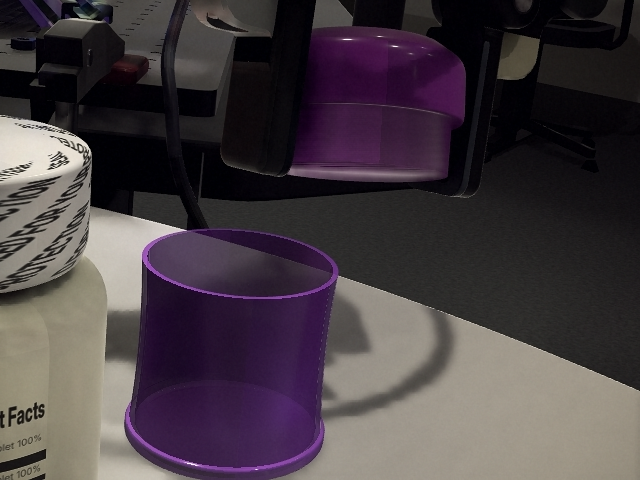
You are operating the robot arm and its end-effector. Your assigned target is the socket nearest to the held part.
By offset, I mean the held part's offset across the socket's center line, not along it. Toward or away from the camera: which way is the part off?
Away from the camera

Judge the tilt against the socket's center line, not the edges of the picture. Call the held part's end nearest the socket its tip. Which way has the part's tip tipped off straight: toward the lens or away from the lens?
Toward the lens, by 21°.

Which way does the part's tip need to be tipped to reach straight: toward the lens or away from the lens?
Away from the lens, by 21°.

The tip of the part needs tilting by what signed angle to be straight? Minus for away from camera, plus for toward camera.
-21°

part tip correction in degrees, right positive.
-3

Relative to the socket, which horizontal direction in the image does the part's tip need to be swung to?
Left

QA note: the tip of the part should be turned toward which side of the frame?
Left

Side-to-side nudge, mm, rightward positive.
-23 mm

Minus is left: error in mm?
23 mm
